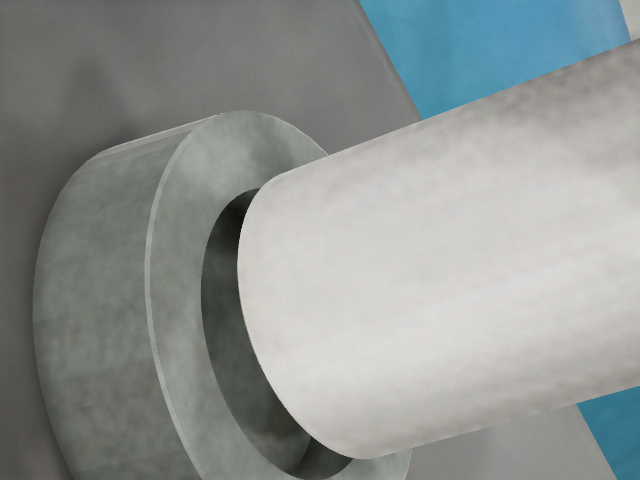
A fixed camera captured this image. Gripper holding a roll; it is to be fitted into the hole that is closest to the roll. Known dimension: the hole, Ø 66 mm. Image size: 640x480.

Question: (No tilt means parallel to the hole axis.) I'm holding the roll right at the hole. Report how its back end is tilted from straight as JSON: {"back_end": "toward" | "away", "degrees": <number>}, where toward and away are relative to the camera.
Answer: {"back_end": "toward", "degrees": 2}

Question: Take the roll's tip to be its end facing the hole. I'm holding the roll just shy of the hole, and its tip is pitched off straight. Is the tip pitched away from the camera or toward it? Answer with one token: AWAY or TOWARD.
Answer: AWAY

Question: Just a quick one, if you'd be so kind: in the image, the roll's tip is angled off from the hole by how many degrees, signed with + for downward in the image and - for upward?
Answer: +4°

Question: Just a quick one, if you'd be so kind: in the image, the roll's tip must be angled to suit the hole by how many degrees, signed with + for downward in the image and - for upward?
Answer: -4°

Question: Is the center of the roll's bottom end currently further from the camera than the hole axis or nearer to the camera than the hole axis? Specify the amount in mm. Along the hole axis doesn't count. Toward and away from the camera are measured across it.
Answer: nearer, 3.0 mm

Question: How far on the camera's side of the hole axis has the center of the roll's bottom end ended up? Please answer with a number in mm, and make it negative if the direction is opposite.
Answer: 3.0

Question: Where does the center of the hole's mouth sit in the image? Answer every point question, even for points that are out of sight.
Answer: [292, 333]

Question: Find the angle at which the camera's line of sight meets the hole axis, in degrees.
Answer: 56°

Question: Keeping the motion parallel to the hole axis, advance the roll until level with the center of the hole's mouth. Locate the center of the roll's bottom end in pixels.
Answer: [282, 326]

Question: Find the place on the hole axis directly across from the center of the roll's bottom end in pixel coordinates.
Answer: [341, 321]

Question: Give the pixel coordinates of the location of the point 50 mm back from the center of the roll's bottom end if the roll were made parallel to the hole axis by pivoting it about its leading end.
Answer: [529, 266]

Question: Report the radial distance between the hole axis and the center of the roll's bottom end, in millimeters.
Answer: 3.6 mm

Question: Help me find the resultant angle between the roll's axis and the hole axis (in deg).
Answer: 5°
